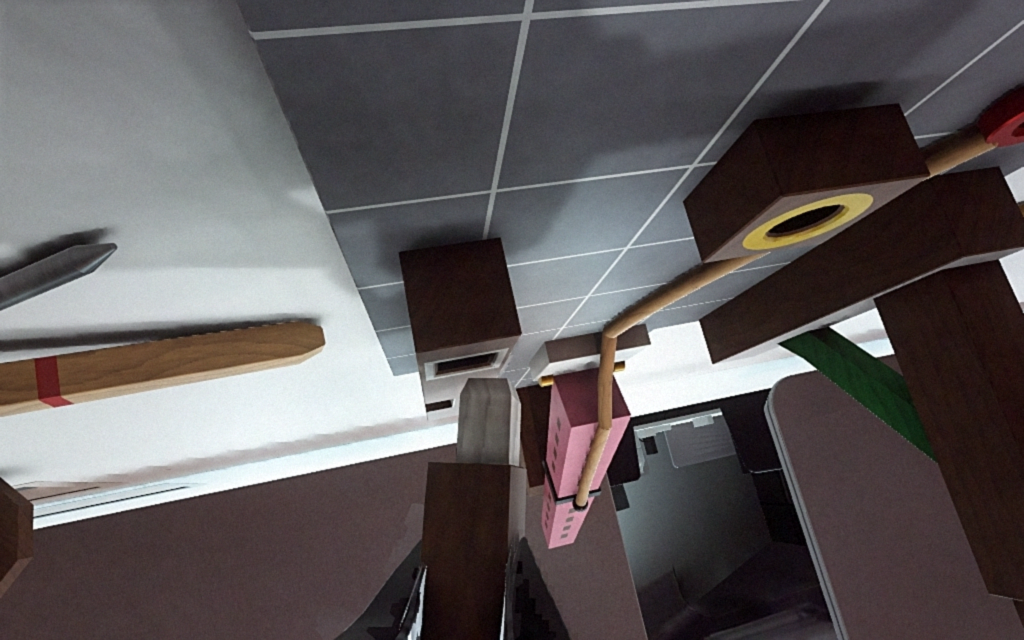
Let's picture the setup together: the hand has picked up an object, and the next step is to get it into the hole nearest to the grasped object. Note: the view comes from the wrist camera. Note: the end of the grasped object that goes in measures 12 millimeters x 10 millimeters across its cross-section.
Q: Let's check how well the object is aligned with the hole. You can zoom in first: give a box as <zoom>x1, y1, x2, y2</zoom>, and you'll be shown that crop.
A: <zoom>290, 260, 670, 640</zoom>
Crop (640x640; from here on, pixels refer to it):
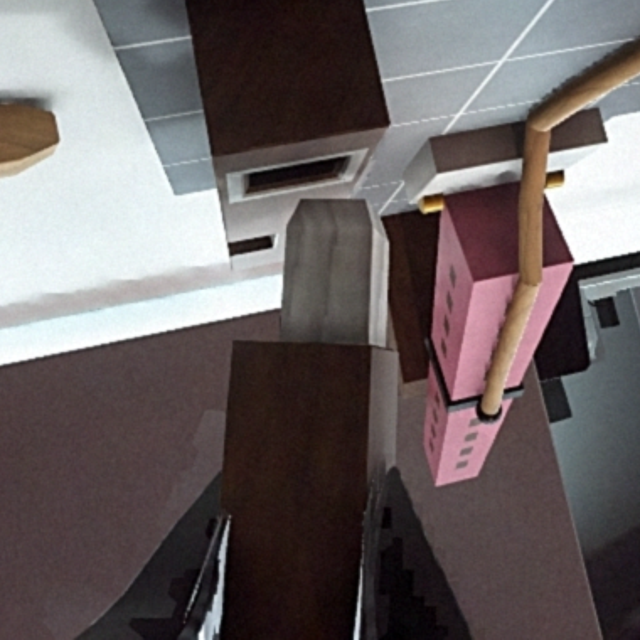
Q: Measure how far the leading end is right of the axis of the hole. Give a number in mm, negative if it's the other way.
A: +4.7
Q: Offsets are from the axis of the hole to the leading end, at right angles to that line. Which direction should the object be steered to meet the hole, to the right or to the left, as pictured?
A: It should be steered to the left.
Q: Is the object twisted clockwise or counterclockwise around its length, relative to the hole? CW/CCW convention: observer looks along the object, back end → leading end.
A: counterclockwise
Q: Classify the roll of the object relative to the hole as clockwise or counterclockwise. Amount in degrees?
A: 16.8° counterclockwise
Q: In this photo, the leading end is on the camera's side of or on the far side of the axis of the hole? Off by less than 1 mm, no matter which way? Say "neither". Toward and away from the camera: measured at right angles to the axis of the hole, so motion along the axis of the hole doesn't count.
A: far side
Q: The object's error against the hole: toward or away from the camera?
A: Away
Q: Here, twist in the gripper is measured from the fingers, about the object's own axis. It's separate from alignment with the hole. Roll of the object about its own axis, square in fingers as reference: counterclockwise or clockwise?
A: counterclockwise
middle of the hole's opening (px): (294, 177)
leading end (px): (341, 206)
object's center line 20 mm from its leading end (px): (332, 382)
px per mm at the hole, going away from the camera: 1.6
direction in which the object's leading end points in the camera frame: [0.04, -0.96, 0.28]
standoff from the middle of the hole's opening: 4.0 mm
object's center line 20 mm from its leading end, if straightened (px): (376, 378)
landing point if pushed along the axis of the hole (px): (334, 173)
